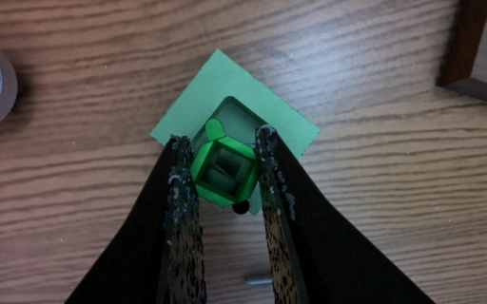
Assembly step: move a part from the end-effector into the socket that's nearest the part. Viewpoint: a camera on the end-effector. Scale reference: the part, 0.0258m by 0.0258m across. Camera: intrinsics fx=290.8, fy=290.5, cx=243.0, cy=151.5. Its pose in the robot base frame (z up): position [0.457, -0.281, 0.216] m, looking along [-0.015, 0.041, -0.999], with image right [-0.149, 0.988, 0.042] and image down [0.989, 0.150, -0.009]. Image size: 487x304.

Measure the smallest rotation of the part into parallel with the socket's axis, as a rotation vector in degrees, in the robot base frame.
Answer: [0, -1, 0]
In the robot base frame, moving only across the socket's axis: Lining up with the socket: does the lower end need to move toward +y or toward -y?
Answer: +y
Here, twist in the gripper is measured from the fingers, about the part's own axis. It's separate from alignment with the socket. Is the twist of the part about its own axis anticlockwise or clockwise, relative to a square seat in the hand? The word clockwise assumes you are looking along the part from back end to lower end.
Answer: Clockwise
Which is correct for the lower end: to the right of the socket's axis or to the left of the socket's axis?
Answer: Left
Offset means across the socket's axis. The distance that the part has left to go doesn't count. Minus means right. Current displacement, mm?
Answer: 3 mm
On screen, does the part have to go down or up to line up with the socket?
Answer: Up
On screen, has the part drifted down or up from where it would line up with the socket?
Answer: Down
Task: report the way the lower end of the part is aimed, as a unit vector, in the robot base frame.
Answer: [-0.02, 0.01, -1.00]
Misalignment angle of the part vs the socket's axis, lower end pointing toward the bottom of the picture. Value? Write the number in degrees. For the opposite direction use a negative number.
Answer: -1
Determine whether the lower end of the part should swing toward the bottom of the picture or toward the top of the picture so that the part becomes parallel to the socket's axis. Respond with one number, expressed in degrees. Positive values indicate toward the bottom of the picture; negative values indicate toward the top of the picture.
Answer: 1
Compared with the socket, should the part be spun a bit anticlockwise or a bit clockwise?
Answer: clockwise
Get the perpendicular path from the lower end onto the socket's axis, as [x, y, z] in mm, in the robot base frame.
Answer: [-10.2, 1.1, 0.0]
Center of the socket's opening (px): [234, 139]
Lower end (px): [228, 162]
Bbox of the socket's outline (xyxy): [187, 92, 281, 186]
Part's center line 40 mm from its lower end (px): [226, 169]
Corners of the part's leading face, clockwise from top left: [214, 121], [269, 148], [242, 203], [187, 176]
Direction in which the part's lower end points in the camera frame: [-0.03, -0.01, 1.00]
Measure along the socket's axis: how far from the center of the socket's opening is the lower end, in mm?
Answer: Hard to tell when looking along the axis: probably 0 to 10 mm. A look from the side would settle it.
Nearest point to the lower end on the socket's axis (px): [234, 139]
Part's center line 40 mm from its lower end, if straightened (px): [227, 166]
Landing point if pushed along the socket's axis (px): [228, 162]
